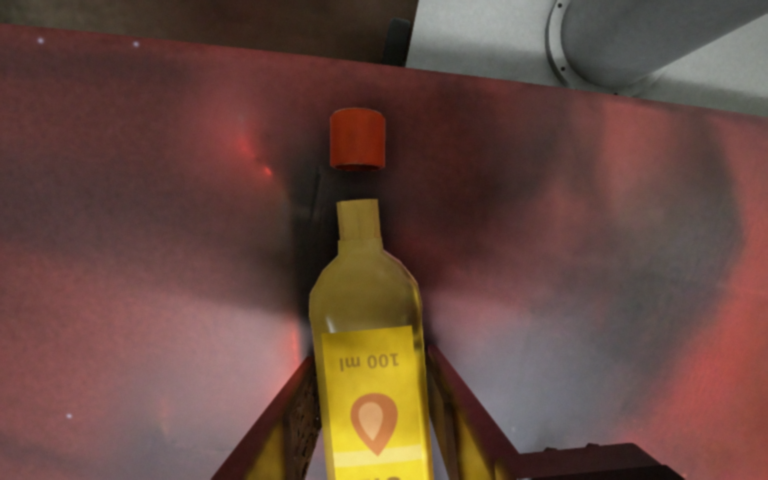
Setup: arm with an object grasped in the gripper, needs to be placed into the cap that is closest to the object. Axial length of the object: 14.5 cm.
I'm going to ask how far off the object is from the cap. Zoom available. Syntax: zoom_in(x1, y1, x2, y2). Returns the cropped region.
zoom_in(200, 140, 420, 360)
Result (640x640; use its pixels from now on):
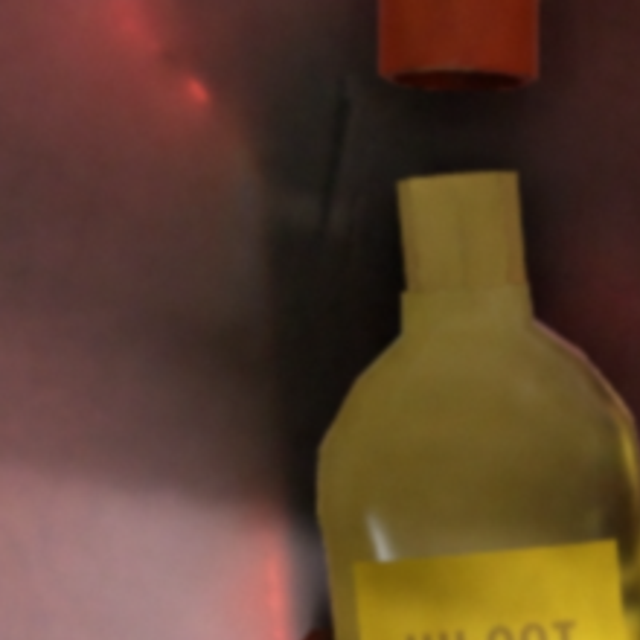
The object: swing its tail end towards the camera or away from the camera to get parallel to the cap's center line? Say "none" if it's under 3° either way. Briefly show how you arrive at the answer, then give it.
If it were straight, the object would be seen about 87° from end-on
It's seen about 87° from end-on
Its tail end leans 87 - 87 = 0°
Answer: none
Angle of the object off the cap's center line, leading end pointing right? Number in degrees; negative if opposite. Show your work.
Leading end at (456, 177)
50 mm back along its center line: (489, 543)
If it were straight, that would be at (455, 544)
The difference has a component of 33.9 px right
At about 7.33 px/mm, that's 33.9 / 7.33 = 4.6 mm
Its tail end leans asin(4.6 / 50) = 5° that way, so its leading end points left
Answer: -5
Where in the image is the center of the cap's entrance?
(459, 80)
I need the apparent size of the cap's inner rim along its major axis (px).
133
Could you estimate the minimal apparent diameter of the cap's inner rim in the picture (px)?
20
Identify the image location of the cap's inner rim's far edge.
(459, 89)
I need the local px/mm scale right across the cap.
7.7
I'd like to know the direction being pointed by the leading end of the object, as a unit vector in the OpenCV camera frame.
[-0.08, -0.99, -0.07]
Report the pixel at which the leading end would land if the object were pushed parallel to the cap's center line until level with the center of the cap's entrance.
(457, 83)
